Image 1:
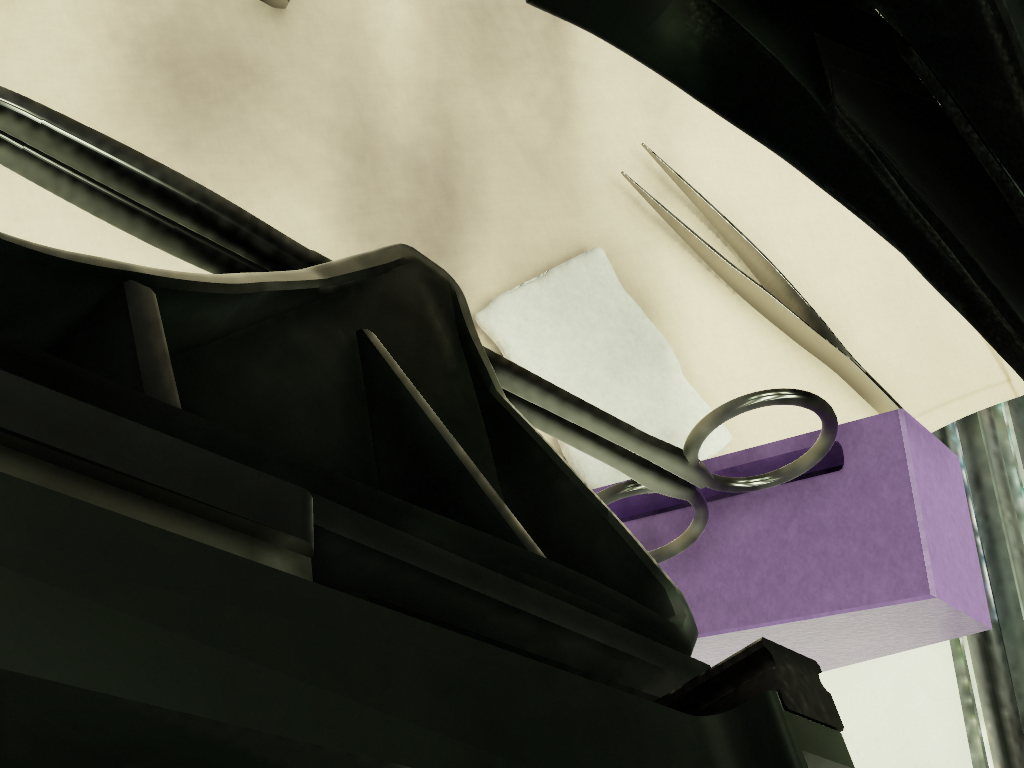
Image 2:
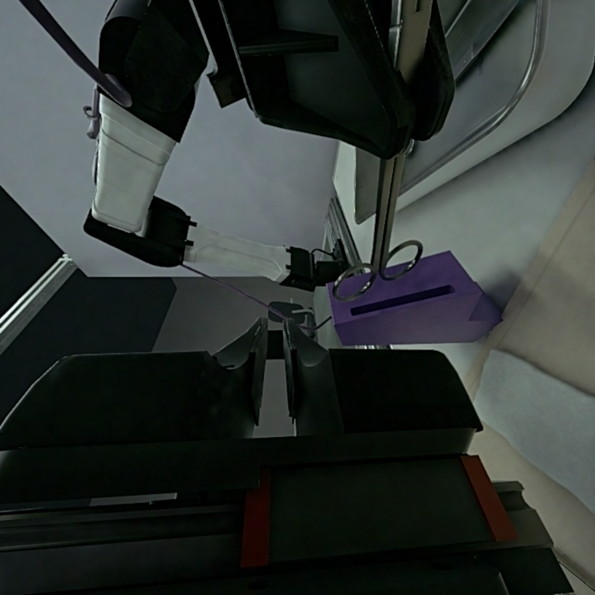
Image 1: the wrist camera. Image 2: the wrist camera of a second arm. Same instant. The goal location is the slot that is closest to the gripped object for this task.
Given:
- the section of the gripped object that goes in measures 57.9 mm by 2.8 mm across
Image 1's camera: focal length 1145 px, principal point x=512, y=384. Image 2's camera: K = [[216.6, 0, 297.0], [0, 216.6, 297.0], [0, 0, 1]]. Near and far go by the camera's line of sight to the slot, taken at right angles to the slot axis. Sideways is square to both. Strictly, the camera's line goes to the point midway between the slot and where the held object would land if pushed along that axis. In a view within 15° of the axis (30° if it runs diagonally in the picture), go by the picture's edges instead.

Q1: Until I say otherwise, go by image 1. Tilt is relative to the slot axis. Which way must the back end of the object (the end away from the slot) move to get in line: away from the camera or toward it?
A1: Toward it
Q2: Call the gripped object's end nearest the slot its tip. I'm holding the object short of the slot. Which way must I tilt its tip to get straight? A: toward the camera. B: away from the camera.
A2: B
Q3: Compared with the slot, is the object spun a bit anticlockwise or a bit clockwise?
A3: anticlockwise
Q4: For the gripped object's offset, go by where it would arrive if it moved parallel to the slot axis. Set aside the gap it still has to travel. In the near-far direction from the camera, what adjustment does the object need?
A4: Move it farther from the camera.
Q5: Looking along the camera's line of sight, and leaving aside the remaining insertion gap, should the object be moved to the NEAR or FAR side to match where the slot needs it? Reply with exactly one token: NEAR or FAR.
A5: FAR
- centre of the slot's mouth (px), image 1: x=703, y=488
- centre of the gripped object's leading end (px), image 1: x=741, y=509
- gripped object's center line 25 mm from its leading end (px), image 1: x=664, y=469
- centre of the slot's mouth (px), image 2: x=399, y=300
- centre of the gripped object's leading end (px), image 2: x=376, y=287
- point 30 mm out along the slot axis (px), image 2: x=400, y=268
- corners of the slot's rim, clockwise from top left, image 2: x=349, y=308, x=451, y=284, x=457, y=292, x=351, y=316
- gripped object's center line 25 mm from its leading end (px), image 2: x=379, y=260
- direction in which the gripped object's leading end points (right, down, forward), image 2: [0.22, 0.54, 0.81]
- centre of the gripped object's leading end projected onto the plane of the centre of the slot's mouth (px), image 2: x=376, y=294
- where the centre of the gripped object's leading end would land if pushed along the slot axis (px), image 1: x=758, y=518
